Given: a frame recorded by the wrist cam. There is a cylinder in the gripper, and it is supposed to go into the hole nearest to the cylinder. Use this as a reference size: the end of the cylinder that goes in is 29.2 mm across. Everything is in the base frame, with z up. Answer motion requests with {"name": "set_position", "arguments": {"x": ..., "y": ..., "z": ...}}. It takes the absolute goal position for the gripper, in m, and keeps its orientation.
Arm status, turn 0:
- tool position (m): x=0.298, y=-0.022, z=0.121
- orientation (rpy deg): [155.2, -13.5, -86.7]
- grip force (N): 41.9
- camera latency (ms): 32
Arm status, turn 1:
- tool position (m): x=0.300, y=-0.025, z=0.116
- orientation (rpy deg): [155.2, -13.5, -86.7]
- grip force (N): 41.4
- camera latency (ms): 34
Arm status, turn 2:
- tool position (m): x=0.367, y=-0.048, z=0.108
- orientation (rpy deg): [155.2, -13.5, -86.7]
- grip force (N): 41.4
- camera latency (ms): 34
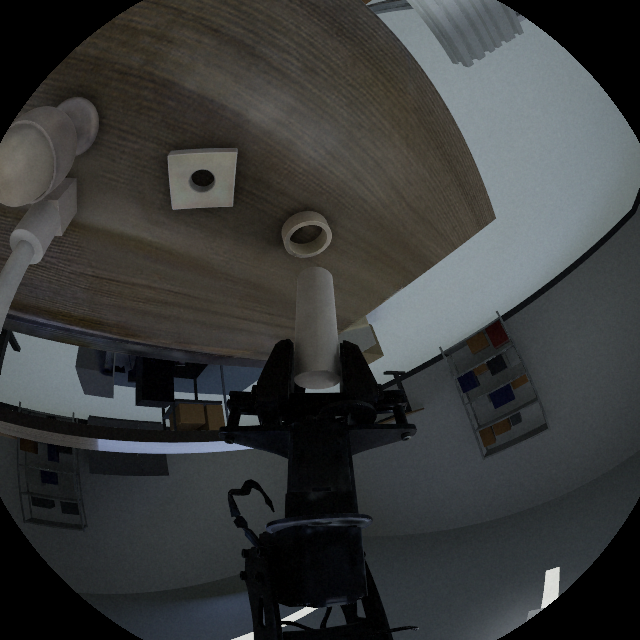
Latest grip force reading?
41.4 N

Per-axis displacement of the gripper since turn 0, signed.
x=0.069, y=-0.026, z=-0.013

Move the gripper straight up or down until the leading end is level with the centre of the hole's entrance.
{"name": "set_position", "arguments": {"x": 0.367, "y": -0.048, "z": 0.081}}
